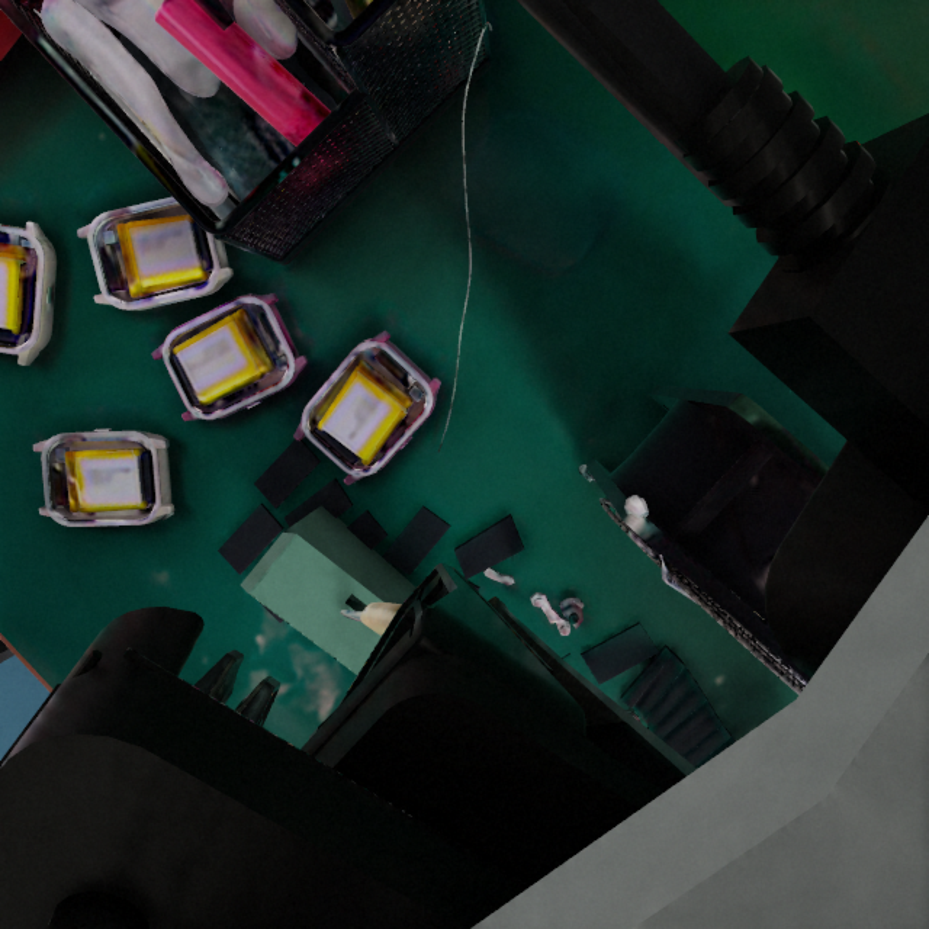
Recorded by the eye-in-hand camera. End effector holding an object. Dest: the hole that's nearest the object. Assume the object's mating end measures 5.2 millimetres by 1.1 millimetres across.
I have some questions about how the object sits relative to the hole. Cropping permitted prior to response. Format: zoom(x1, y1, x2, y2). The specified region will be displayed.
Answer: zoom(270, 550, 420, 700)
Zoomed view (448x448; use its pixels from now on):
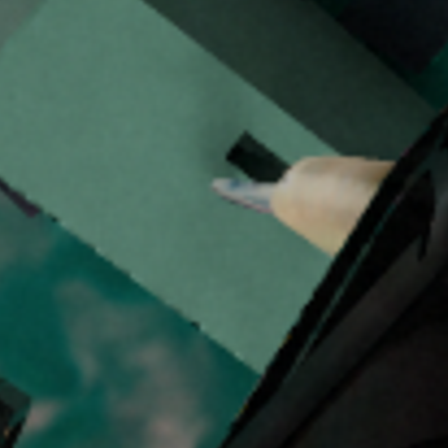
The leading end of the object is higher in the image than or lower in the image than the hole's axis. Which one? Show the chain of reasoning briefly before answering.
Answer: Leading end at (224, 191), hole at (263, 167)
Gap along the axis ≈ 1.5 mm
Pushed straight in, it lands at (221, 189)
Its miss has a component of 21.0 px down in the image
Scale that way ≈ 10.67 px/mm
Offset = 21.0 / 10.67 = 2.0 mm
Final answer: lower
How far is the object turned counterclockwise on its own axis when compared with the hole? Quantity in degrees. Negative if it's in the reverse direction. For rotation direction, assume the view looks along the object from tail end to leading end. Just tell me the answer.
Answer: 2
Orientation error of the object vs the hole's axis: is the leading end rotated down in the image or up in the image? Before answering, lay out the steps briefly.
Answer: Leading end at (224, 191)
30 mm back along its center line: (305, 207)
If it were straight, that would be at (292, 229)
The difference has a component of 22.0 px up in the image
At about 12.28 px/mm, that's 22.0 / 12.28 = 1.8 mm
Its tail end leans asin(1.8 / 30) = 3° that way, so its leading end points down in the image
Final answer: down
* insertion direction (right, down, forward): [-0.32, 0.07, 0.94]
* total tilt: 4 deg
